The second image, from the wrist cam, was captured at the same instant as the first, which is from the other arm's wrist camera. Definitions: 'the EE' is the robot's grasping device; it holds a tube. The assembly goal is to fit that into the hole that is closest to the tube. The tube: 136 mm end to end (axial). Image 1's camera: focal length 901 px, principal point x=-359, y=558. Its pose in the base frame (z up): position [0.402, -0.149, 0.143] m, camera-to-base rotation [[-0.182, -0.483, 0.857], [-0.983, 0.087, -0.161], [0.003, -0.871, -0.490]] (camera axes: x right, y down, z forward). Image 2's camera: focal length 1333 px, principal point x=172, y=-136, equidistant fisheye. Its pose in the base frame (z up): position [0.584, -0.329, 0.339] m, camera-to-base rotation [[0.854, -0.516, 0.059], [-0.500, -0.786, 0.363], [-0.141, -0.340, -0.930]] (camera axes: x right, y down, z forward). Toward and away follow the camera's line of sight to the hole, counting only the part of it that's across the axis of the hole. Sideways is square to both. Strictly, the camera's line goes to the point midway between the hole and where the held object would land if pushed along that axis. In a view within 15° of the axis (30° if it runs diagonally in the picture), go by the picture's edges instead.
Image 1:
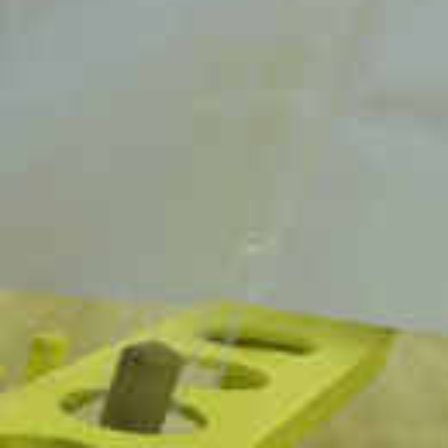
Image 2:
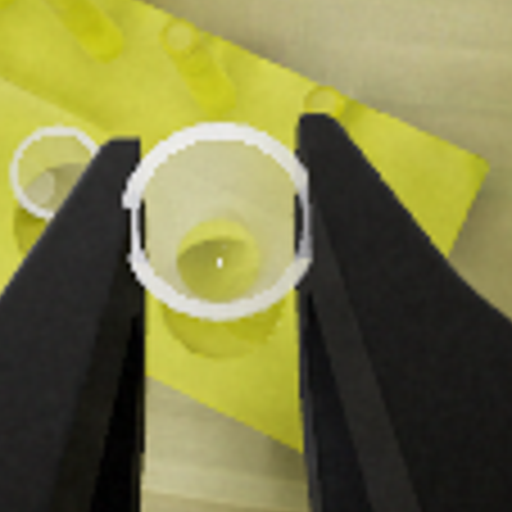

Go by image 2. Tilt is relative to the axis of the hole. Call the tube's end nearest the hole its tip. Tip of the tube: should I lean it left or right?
Right.
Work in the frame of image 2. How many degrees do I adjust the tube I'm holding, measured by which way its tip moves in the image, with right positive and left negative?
6°
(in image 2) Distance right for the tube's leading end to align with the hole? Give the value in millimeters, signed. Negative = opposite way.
-1.1
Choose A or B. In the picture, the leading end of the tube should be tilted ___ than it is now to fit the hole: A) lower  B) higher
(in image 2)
A
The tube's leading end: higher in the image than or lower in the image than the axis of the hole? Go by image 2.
Higher
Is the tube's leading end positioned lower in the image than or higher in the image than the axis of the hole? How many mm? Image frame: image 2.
6.2 mm higher
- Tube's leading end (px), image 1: x=243, y=261
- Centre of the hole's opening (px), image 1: x=253, y=339
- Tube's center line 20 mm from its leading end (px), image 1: x=277, y=156
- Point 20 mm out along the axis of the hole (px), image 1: x=287, y=240
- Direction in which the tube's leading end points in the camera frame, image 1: [-0.07, 0.91, 0.41]
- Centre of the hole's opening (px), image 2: x=221, y=298
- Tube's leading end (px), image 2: x=218, y=261
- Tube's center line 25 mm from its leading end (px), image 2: x=218, y=257
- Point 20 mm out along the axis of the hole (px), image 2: x=209, y=295
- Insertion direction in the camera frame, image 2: [0.14, 0.34, 0.93]
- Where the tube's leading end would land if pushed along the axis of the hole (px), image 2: x=227, y=265
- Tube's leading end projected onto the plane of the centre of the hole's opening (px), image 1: x=219, y=335
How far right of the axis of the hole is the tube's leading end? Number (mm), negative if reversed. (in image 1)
-6.3
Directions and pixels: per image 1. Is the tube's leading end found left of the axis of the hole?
Yes
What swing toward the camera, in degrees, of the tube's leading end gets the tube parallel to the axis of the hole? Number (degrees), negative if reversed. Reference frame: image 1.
-6
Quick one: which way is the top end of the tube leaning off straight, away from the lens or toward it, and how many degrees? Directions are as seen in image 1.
Away from the lens, 6°
